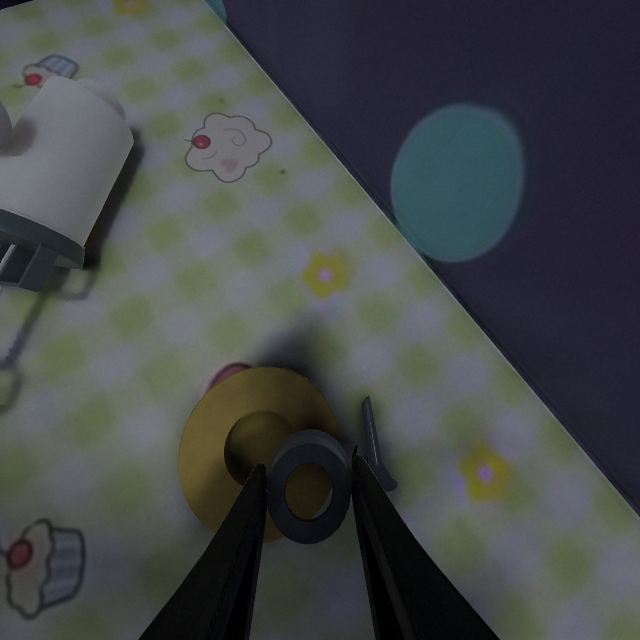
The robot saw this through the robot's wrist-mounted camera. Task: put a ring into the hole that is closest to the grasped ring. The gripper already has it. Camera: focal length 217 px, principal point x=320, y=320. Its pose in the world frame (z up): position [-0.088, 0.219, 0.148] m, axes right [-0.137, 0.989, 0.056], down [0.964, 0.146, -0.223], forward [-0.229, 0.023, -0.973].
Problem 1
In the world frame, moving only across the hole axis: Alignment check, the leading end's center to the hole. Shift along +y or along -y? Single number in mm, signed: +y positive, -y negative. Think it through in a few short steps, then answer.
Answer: Move right ≈ -25.3 mm, along [0.12, 0.99, 0.00]
Move farther from the camera ≈ 1.9 mm, along [0.99, -0.12, 0.00]
y: -25.3 × 0.99 + 1.9 × -0.12 = -25.3 mm
=> -25.3
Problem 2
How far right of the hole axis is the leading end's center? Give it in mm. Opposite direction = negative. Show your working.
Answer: Leading end at x=309, y=476, hole at x=260, y=448
Gap along the axis ≈ 20.6 mm
Pushed straight in, it lands at x=309, y=457
Its miss has a component of 48.7 px right
Scale that way ≈ 1.92 px/mm
Offset = 48.7 / 1.92 = 25.4 mm
=> 25.4
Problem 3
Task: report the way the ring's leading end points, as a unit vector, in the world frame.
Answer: [0.10, 0.03, -0.99]
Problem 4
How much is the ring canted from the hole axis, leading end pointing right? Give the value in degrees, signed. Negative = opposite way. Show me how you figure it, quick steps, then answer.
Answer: Leading end at x=309, y=476
10 mm back along its center line: x=309, y=485
If it were straight, that would be at x=309, y=488
The difference has a component of 1.1 px left
At about 2.61 px/mm, that's 1.1 / 2.61 = 0.4 mm
Its back end leans asin(0.4 / 10) = 2° that way, so its leading end points right
=> 2
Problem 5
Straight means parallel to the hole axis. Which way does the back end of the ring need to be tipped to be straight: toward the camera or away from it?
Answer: The back end needs to be tipped away from the camera.
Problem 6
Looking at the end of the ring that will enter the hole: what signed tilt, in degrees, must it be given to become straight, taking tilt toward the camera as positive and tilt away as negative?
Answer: 5°
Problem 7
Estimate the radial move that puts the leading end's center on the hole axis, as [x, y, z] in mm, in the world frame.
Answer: [-1.2, -25.4, 0.0]
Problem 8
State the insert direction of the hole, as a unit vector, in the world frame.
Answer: [0.00, 0.00, -1.00]
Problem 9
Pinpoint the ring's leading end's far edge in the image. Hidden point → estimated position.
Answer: x=297, y=527
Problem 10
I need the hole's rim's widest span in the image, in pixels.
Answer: 81 px
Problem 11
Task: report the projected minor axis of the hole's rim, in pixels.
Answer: 72 px
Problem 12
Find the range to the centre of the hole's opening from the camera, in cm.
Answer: 13.4 cm
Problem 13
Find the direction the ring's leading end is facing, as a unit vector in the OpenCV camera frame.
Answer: [-0.04, 0.32, 0.95]
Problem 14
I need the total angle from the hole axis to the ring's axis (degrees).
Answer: 6 deg
